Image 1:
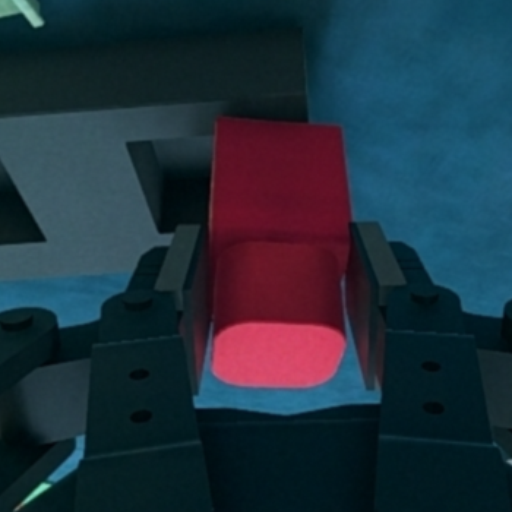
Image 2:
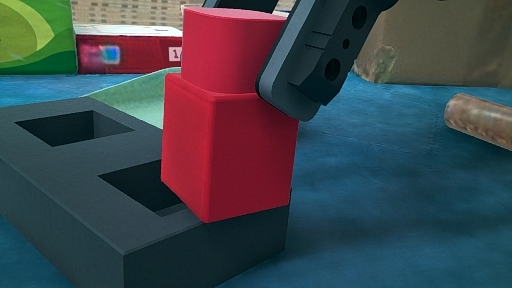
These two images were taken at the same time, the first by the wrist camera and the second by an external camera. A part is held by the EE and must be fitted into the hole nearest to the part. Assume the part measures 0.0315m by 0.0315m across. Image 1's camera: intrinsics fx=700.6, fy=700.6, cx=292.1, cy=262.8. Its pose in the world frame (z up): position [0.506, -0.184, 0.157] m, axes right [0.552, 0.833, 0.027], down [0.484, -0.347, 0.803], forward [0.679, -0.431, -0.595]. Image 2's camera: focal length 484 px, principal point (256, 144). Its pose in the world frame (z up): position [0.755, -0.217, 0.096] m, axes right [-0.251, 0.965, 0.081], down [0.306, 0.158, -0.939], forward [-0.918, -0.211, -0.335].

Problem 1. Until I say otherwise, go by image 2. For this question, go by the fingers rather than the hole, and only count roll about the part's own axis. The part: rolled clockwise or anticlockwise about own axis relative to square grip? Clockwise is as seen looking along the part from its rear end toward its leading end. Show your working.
Across its leading end, its midline runs from (180, 201) to (262, 185)
Square in the fingers, that would run from (183, 203) to (259, 183)
So it's rolled about 8° clockwise
=> clockwise
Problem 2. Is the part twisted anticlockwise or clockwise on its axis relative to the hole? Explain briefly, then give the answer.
Across its leading end, its midline runs from (180, 201) to (262, 185)
Matched to the hole, that would run from (186, 205) to (256, 181)
So it's rolled about 13° clockwise
=> clockwise
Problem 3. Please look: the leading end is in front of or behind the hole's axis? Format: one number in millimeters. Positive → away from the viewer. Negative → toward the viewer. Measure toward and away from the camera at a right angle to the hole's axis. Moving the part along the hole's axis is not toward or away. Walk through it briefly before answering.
Image 2: leading end at (223, 192), hole at (174, 180)
Image 1: leading end at (272, 165), hole at (210, 186)
Let g be the gap along the axis, d the offset away from image 2's camera, and s the offset to the right in image 2
s ≈ 16.9 mm
In image 2 it looks -3.8 mm out along the axis: 0.91 g + 0.41 d - 0.02 s = -3.8
In image 1 it looks 16.0 mm across the axis (right is positive): -0.88 d + 0.48 s = 16.0
Solving: g = 0.2 mm, d = -9.0 mm
=> -9.0
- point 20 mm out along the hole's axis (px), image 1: (206, 244)
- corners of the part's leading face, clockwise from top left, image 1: (216, 114), (343, 125), (321, 208), (209, 200)
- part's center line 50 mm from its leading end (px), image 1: (276, 326)
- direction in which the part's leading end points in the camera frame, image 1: [-0.03, -0.80, 0.60]
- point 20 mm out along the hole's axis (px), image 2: (175, 125)
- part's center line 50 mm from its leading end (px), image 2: (235, 40)
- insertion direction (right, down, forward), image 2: [-0.08, 0.94, 0.34]
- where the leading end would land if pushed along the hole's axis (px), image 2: (223, 193)
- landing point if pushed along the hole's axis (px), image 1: (272, 164)
